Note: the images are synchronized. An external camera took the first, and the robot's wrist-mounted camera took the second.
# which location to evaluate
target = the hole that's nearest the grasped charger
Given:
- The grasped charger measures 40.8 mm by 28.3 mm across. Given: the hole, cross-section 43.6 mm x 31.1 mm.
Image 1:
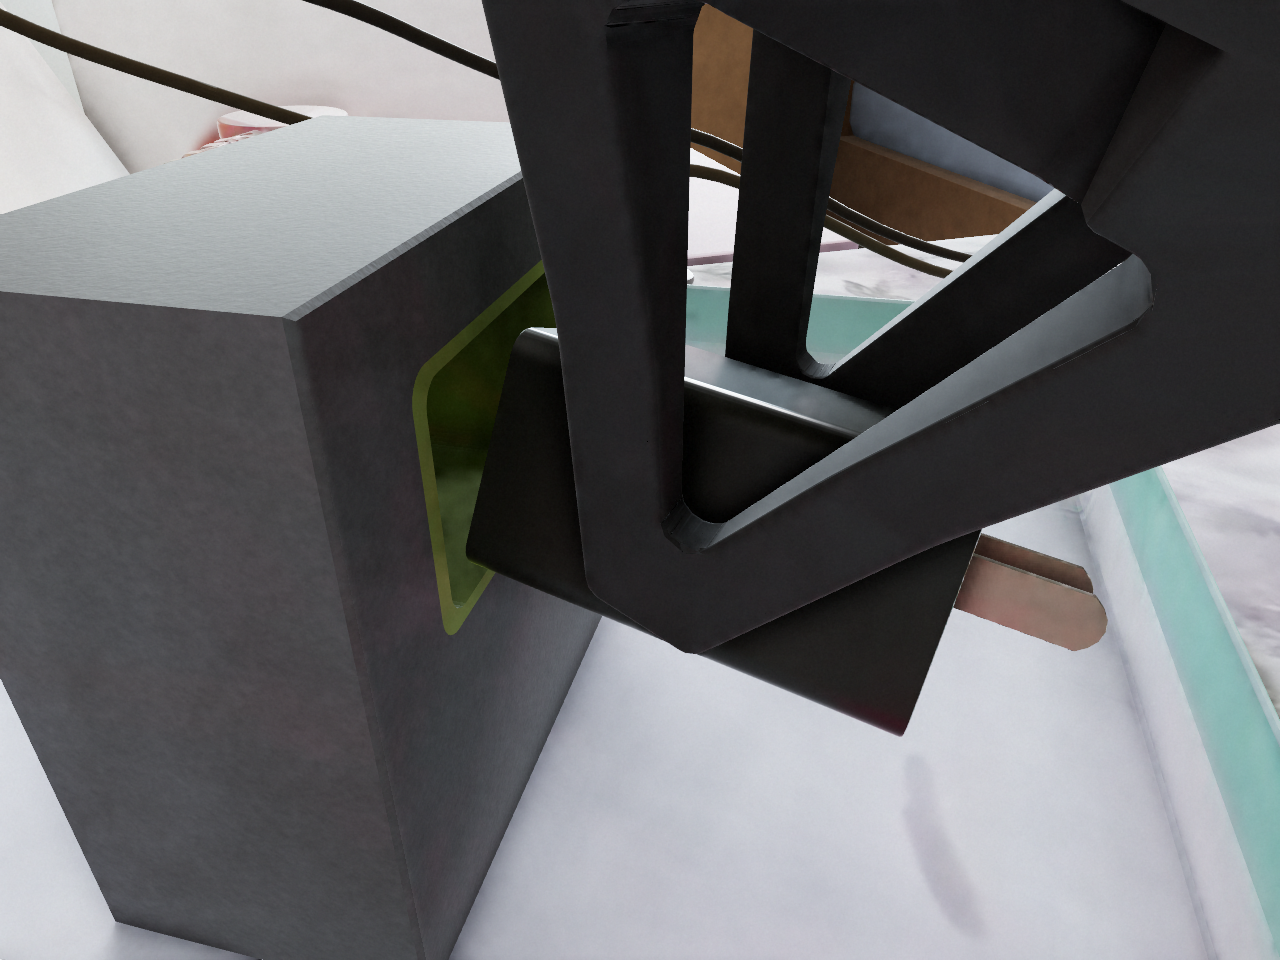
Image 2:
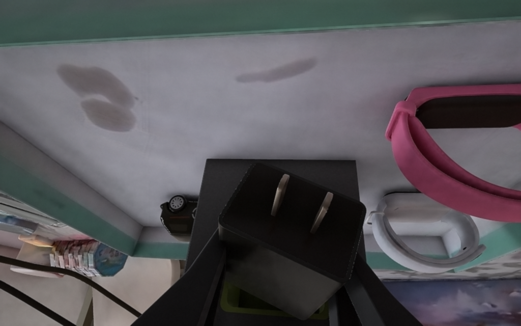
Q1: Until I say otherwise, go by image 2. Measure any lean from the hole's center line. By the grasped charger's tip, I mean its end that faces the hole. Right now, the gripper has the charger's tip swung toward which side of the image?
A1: Left
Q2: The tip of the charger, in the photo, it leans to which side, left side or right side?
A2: left
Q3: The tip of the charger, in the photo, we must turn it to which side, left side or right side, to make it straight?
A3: right
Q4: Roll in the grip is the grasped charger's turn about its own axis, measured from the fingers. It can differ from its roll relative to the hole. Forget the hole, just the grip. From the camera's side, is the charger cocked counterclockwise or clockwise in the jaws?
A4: clockwise
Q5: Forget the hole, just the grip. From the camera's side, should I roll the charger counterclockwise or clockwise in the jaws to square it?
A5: counterclockwise
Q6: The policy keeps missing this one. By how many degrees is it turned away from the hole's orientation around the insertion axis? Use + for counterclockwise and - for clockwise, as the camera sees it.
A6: -20°
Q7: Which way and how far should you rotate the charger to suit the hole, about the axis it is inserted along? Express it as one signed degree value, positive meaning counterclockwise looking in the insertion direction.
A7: +20°
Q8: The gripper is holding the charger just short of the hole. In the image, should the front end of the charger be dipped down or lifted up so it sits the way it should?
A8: up
